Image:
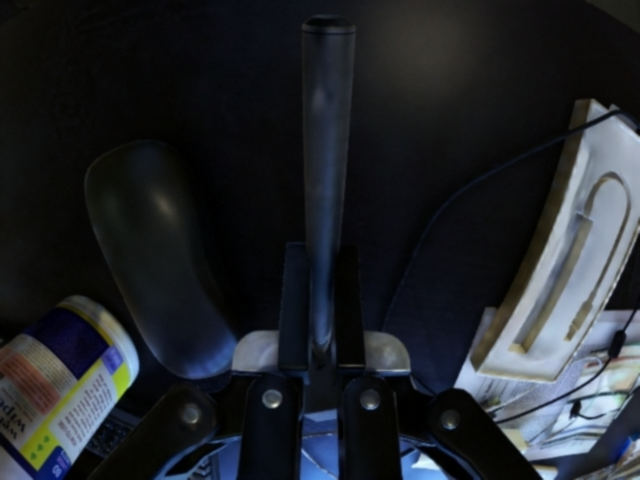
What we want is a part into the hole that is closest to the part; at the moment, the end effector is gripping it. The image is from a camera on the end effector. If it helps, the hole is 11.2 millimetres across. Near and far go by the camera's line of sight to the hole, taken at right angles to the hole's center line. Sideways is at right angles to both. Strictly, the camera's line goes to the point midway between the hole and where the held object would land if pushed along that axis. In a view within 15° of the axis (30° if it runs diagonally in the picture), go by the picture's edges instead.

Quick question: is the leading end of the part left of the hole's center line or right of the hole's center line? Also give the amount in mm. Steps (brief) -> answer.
Leading end at [319, 352], hole at [315, 359]
Gap along the axis ≈ 2.8 mm
Pushed straight in, it lands at [320, 354]
Its miss has a component of 6.6 px right
Scale that way ≈ 2.06 px/mm
Offset = 6.6 / 2.06 = 3.2 mm
=> right, 3.2 mm

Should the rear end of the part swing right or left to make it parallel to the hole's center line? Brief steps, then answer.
Leading end at [319, 352]
50 mm back along its center line: [321, 297]
If it were straight, that would be at [297, 310]
The difference has a component of 27.4 px right
At about 2.93 px/mm, that's 27.4 / 2.93 = 9.4 mm
Its rear end leans asin(9.4 / 50) = 11° that way, so its leading end points left
=> left
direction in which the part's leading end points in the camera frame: [-0.01, 0.68, 0.74]
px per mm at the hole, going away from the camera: 1.9
